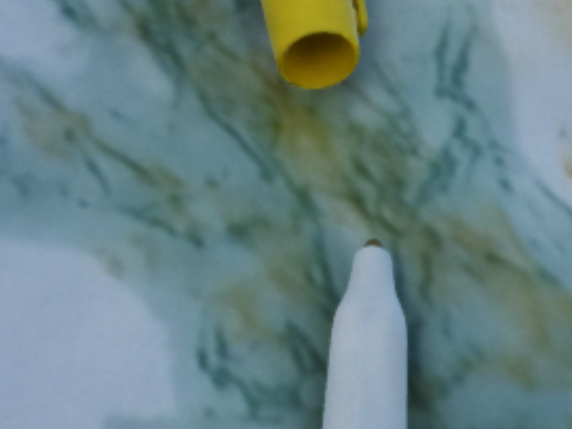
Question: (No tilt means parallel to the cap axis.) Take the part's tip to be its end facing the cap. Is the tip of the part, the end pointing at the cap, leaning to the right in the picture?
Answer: Yes
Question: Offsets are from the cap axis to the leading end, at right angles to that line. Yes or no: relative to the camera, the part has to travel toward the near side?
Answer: Yes
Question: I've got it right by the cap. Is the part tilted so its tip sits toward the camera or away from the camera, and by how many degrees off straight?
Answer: Tip away from the camera, 4°
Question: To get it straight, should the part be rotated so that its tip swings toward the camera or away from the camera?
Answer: Toward the camera
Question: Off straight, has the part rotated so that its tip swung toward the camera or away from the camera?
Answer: Away from the camera
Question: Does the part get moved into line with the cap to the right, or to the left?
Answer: left
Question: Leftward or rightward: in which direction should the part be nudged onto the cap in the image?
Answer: Leftward
